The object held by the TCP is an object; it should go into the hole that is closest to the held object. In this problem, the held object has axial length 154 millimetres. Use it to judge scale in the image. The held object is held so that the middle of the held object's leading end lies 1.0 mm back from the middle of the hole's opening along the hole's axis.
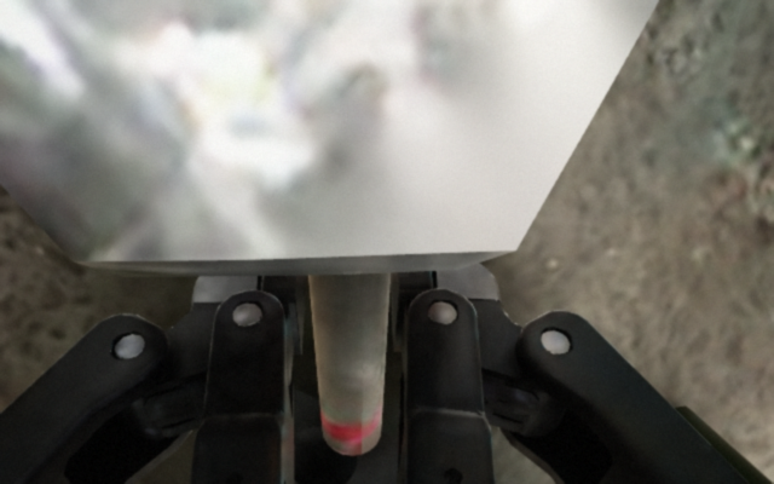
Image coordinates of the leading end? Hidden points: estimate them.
(351, 429)
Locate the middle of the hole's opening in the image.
(321, 457)
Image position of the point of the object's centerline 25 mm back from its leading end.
(350, 384)
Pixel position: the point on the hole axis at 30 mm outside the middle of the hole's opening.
(327, 402)
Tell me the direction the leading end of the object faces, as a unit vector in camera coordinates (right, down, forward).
[-0.02, 0.74, 0.68]
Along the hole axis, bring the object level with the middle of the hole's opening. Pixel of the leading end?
(351, 430)
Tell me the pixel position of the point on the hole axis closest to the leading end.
(321, 456)
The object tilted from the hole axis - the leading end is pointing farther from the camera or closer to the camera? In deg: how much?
2° farther
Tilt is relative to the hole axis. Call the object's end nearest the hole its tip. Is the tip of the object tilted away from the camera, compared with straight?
Yes
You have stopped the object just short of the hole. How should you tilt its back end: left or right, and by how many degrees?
Right, 6°
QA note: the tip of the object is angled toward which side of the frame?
Right
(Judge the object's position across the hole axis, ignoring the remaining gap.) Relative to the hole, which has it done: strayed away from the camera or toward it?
away
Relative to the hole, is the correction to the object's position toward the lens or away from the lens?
Toward the lens
